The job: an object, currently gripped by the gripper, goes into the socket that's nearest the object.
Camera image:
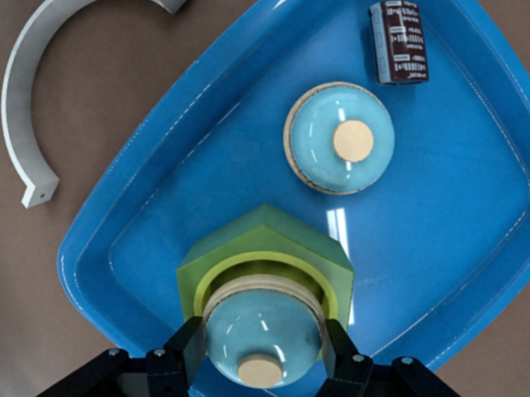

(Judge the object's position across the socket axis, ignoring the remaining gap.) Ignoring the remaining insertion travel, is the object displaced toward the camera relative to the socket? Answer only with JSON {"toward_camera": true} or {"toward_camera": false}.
{"toward_camera": false}
